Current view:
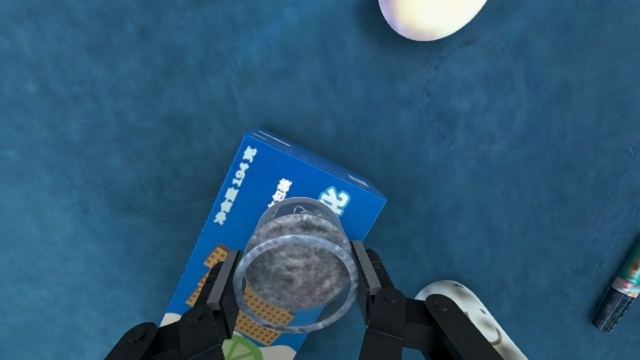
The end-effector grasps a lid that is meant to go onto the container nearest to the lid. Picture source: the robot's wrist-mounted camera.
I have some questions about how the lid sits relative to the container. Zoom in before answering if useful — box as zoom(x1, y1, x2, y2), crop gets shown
zoom(220, 160, 420, 360)
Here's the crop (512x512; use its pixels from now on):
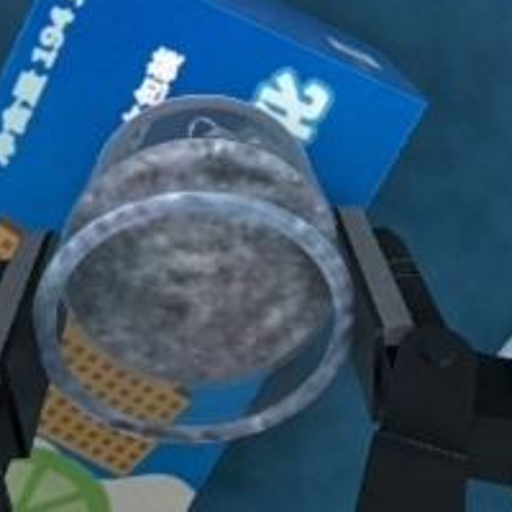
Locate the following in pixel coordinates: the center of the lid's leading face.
[197, 306]
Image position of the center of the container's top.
[202, 267]
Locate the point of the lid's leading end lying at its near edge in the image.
[200, 174]
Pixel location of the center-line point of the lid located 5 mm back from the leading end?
[197, 325]
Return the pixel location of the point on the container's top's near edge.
[205, 133]
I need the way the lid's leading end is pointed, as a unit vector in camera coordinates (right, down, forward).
[-0.07, -0.37, 0.92]
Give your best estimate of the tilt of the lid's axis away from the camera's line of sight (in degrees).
43
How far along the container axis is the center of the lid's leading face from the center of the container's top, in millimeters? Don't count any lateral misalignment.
7.3 mm
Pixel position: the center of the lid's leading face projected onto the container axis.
[202, 288]
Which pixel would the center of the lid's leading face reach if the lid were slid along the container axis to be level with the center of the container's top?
[198, 284]
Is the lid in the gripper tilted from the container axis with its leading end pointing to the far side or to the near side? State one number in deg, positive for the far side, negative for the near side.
-7
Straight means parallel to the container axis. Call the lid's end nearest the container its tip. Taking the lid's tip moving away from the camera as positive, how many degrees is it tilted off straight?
-7°
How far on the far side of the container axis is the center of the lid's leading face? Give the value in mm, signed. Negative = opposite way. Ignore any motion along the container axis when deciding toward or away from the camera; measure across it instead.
+4.0
